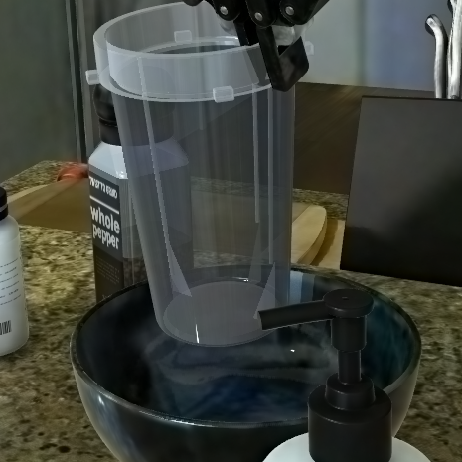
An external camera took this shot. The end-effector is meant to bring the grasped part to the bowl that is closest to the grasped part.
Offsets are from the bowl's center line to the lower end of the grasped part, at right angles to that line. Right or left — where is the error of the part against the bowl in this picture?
Left
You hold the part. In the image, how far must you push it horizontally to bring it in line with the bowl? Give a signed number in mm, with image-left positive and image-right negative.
-10.2 mm
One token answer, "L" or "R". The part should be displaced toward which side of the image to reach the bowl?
R
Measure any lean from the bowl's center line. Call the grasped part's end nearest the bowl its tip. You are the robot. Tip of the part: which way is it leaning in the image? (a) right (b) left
a
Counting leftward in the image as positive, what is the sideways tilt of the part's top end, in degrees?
2°
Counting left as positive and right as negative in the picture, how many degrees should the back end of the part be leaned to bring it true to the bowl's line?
-2°
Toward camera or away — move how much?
18.2 mm toward the camera.
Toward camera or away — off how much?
18.2 mm away from the camera.
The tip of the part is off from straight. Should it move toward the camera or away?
toward
